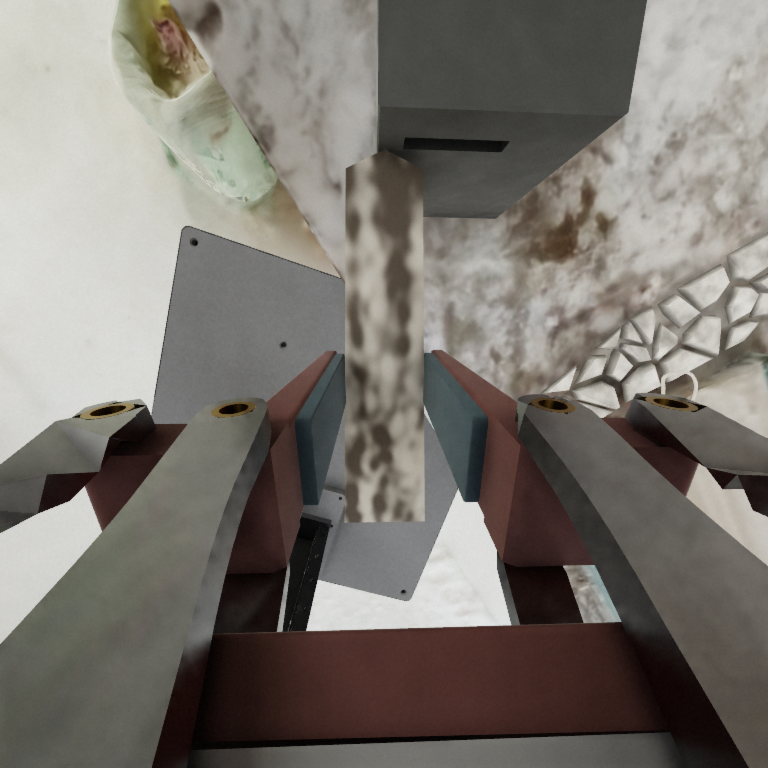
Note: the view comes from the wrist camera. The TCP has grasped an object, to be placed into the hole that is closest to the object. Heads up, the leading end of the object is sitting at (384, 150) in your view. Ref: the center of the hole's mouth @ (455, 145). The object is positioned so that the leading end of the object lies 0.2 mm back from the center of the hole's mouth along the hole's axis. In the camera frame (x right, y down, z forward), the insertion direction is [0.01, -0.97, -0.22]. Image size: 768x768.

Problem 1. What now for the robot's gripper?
Tilt the object's rear end 5° towards the camera, pivoting on its leading end. Move the object 21 mm right. Then slide it straight in.
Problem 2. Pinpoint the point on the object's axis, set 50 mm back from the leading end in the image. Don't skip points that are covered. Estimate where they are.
(384, 317)
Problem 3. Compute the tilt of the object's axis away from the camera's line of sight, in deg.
69°
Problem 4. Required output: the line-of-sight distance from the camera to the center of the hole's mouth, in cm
11.4 cm
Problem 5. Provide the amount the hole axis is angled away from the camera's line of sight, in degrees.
64°
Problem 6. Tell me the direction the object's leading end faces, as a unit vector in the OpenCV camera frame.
[0.00, -0.95, -0.30]
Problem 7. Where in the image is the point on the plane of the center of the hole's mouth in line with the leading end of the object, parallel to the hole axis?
(384, 149)
